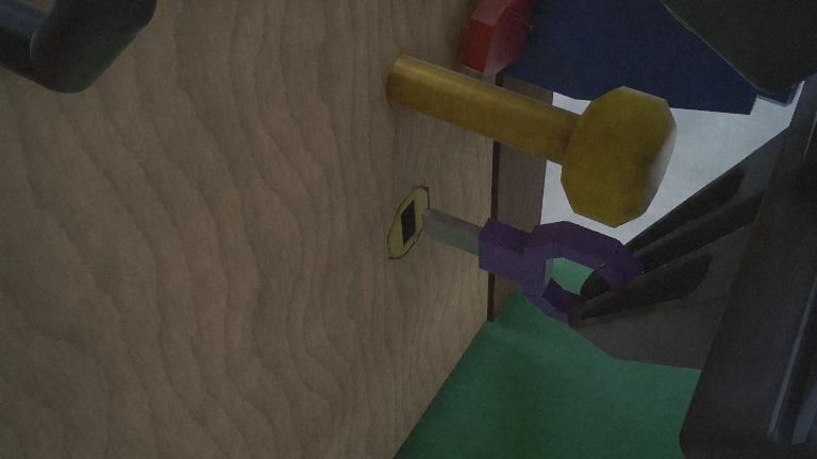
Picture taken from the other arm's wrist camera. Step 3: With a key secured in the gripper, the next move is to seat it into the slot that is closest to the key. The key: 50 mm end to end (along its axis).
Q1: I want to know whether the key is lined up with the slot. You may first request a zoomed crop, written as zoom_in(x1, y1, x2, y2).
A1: zoom_in(300, 80, 550, 330)
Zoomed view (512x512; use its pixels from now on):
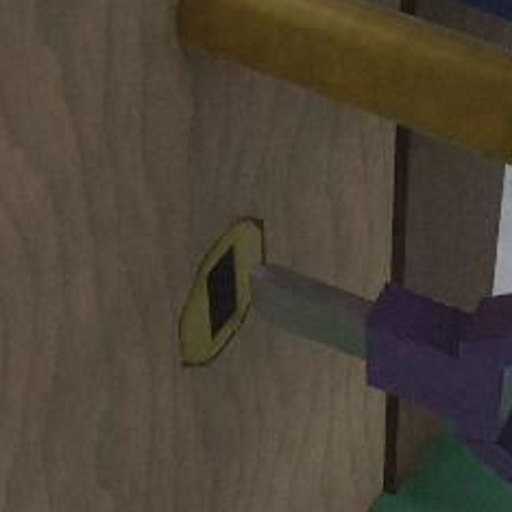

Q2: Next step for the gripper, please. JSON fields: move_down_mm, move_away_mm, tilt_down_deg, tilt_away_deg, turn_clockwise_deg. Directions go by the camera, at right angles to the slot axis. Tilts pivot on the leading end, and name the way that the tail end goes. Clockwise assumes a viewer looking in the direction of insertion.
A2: {"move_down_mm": 2.1, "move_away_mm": 8.1, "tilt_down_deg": 2, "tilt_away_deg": -5, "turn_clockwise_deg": 12}

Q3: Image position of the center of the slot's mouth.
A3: (222, 292)

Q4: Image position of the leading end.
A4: (250, 285)

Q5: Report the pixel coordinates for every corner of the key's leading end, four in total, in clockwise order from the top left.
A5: (252, 258), (257, 296), (248, 312), (243, 274)

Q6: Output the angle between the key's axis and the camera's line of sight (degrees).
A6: 74

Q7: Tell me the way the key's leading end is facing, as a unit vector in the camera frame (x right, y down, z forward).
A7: [-0.89, -0.35, 0.29]

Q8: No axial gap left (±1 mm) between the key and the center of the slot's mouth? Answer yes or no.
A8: no

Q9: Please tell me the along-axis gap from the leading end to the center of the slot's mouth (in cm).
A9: 0.61

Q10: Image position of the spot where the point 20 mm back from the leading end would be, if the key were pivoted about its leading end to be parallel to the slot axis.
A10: (409, 354)

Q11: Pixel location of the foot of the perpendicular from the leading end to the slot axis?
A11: (266, 312)

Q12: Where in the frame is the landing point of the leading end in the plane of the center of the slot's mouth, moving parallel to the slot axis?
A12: (205, 265)
